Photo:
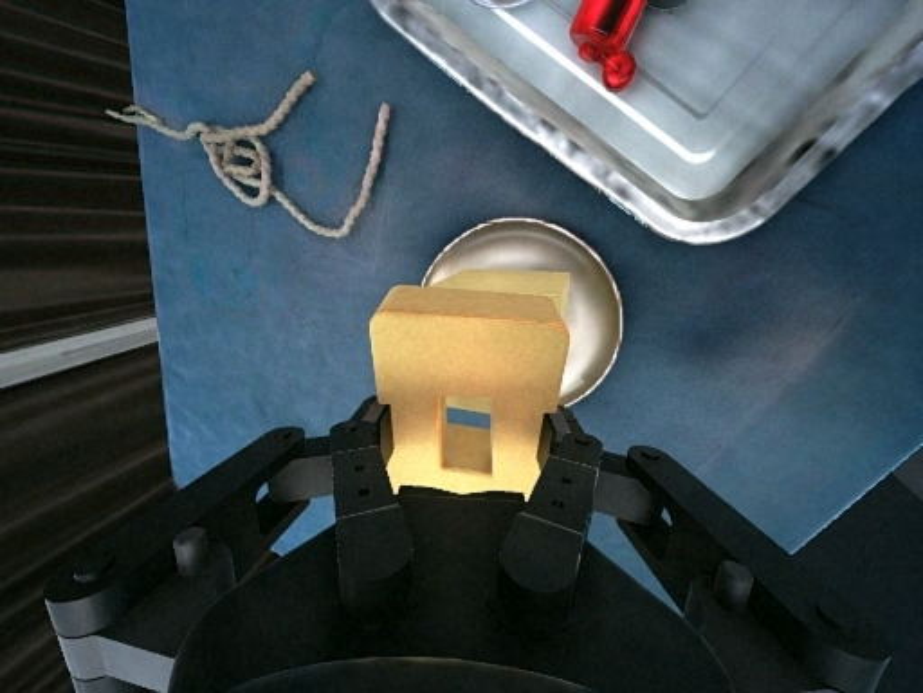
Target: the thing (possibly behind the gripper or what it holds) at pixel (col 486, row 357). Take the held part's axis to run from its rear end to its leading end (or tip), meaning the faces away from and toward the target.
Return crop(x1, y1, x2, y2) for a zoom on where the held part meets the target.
crop(260, 180, 660, 580)
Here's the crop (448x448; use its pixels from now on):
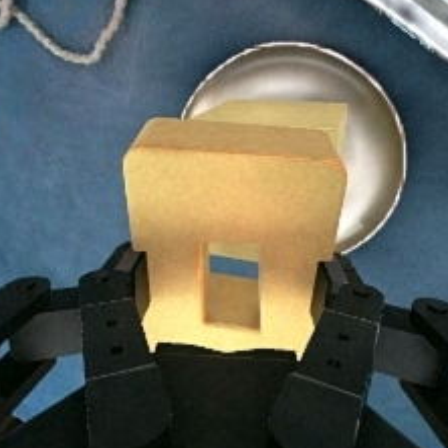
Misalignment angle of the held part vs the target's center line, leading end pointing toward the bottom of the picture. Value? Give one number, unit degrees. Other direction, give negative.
-7
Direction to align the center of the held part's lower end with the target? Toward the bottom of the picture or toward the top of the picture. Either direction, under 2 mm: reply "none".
up
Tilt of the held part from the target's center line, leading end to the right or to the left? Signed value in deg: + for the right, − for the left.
-17
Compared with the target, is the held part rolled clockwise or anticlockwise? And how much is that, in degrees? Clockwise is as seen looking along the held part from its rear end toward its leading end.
clockwise, 4 degrees
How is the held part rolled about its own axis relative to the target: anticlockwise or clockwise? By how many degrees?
clockwise, 4 degrees
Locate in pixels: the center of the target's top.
(254,198)
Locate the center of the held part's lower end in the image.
(232,238)
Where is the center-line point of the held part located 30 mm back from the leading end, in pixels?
(229,289)
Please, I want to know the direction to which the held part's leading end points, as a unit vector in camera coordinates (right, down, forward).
[0.05, -0.48, 0.88]
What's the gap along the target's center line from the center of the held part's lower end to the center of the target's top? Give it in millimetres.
26.7 mm
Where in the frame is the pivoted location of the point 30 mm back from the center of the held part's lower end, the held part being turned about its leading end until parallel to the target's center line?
(204,278)
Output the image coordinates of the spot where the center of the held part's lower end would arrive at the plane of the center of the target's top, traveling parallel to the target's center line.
(250,212)
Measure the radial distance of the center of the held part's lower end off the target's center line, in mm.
7.9 mm
